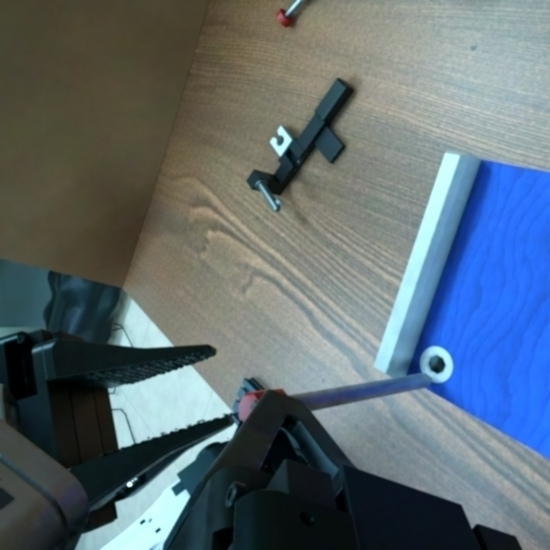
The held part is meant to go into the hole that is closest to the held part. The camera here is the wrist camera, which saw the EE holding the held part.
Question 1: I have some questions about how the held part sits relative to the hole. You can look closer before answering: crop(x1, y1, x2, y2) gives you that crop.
crop(360, 340, 460, 440)
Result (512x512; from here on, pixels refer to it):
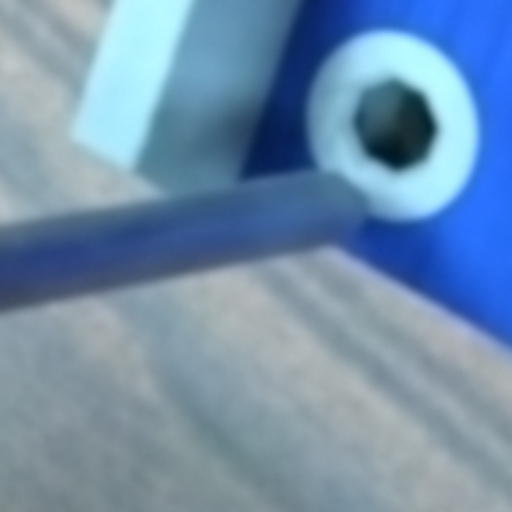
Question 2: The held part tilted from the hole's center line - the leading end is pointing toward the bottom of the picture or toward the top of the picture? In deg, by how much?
up, 1.0°
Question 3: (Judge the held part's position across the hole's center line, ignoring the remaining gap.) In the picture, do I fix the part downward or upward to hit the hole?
Fix it upward in the picture.
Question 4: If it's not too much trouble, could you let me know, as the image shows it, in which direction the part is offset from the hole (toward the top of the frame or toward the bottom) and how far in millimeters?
Toward the bottom of the frame, 6.9 mm
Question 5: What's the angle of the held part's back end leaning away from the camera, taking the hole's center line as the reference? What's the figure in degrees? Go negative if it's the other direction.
-0.8
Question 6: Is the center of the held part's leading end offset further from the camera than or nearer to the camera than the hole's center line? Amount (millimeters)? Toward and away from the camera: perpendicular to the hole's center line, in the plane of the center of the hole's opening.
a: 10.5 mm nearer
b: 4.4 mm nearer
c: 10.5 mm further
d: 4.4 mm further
d
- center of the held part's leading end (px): [355, 202]
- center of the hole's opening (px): [389, 125]
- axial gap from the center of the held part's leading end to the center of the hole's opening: 1.4 mm
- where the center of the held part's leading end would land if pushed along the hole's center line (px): [363, 201]
